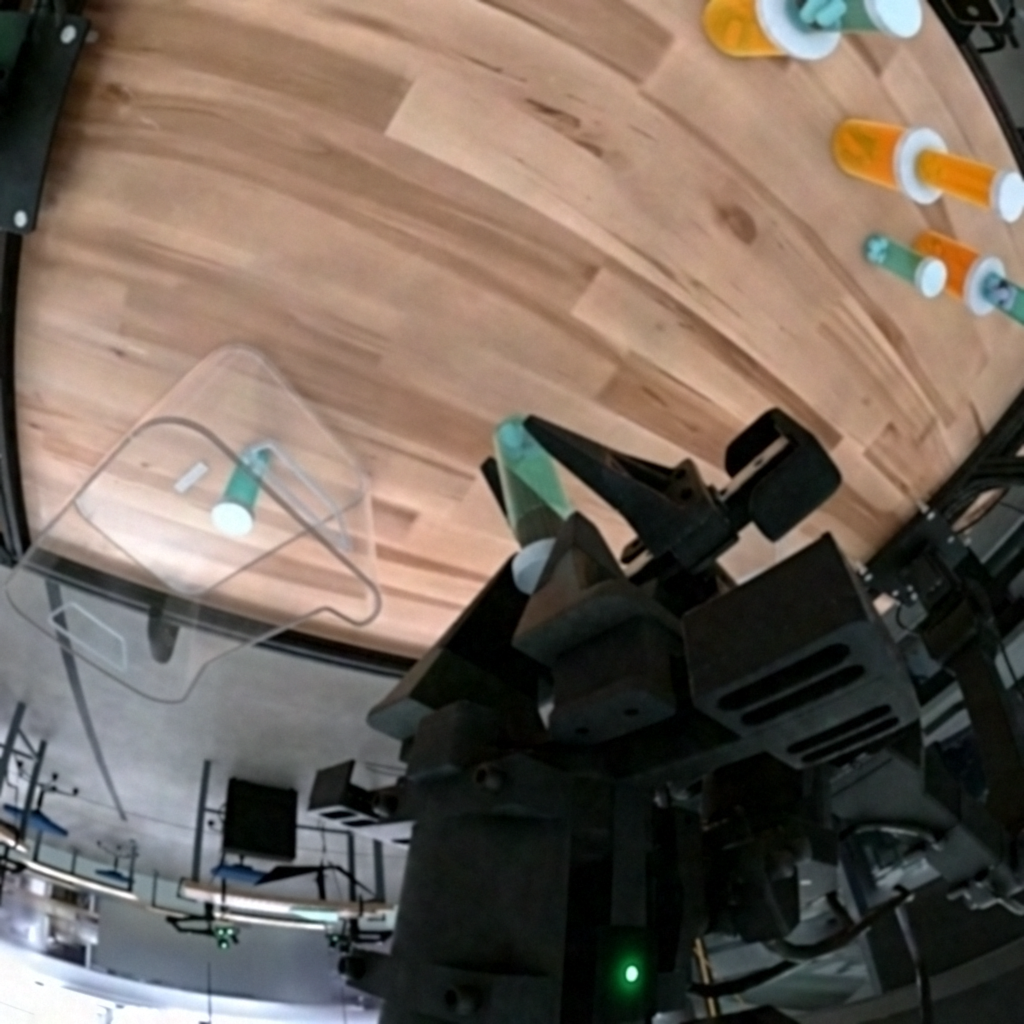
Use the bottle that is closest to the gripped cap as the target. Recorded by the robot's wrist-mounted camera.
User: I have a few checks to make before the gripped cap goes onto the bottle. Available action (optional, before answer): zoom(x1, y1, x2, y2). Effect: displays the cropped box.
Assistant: zoom(450, 440, 610, 600)
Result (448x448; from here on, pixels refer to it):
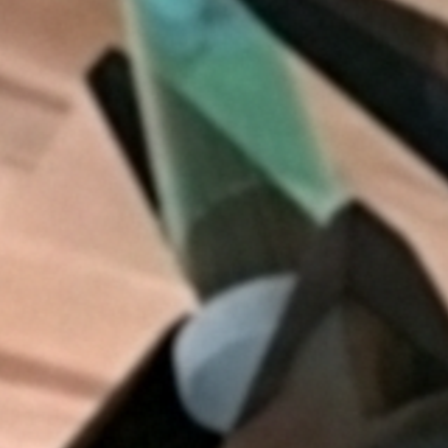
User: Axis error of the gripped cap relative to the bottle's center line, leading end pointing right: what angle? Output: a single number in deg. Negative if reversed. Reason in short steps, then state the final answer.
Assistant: Leading end at (283, 338)
10 mm back along its center line: (296, 408)
If it were straight, that would be at (300, 400)
The difference has a component of 5.8 px left
At about 8.54 px/mm, that's 5.8 / 8.54 = 0.7 mm
Its rear end leans asin(0.7 / 10) = 4° that way, so its leading end points right
So: +4
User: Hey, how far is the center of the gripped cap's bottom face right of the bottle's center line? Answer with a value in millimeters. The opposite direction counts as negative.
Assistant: -0.5
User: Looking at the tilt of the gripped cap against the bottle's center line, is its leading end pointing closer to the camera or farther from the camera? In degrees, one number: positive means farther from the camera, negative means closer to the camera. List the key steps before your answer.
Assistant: Leading end at (283, 338)
10 mm back along its center line: (296, 408)
If it were straight, that would be at (300, 400)
The difference has a component of 7.2 px farther from the camera
At about 5.27 px/mm, that's 7.2 / 5.27 = 1.4 mm
Its rear end leans asin(1.4 / 10) = 8° that way, so its leading end points closer to the camera
So: -8
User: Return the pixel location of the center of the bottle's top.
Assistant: (263, 246)
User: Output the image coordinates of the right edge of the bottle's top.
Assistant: (350, 222)
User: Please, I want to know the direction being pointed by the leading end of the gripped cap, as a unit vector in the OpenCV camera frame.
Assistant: [-0.11, -0.77, 0.63]
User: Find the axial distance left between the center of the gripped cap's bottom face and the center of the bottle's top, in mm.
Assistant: 13.5
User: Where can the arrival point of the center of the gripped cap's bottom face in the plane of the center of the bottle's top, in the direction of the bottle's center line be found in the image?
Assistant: (262, 260)
